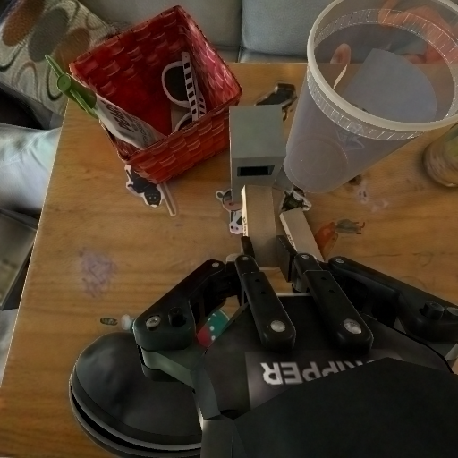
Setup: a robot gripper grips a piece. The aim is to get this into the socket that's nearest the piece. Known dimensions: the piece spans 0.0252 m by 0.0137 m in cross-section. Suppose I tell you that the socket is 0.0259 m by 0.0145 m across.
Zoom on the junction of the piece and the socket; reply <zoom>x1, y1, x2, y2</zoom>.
<zoom>160, 90, 350, 280</zoom>
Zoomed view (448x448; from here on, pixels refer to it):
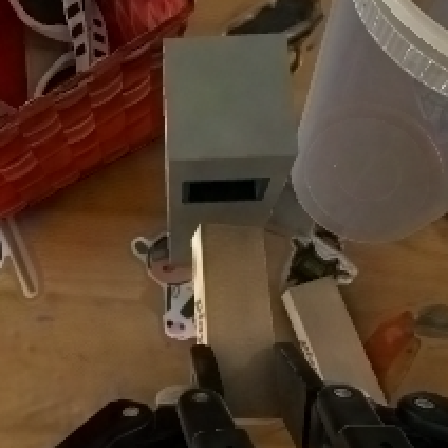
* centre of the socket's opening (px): [224, 191]
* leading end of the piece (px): [226, 233]
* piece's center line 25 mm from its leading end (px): [230, 291]
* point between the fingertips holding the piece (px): [239, 368]
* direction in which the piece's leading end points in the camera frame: [-0.02, -0.94, 0.34]
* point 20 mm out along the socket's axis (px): [227, 242]
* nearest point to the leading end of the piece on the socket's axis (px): [226, 217]
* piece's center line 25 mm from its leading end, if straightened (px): [230, 294]
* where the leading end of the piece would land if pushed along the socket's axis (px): [224, 209]
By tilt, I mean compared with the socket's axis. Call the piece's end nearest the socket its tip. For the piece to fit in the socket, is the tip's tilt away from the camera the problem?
Yes
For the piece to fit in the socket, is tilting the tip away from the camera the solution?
No
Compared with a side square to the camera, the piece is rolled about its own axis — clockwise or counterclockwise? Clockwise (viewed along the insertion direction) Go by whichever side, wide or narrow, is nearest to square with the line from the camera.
clockwise
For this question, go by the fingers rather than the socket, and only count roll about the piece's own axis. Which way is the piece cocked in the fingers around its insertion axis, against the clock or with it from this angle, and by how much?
With the clock, 10°
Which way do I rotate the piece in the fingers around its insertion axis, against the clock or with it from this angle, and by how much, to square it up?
Against the clock, 10°
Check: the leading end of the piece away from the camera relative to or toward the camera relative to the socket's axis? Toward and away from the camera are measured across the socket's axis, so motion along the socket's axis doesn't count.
away
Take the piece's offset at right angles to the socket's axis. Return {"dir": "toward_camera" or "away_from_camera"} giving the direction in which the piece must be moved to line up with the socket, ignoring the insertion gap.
{"dir": "toward_camera"}
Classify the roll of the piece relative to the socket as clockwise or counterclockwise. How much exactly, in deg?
12 degrees clockwise
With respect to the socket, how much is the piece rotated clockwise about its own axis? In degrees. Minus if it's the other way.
12
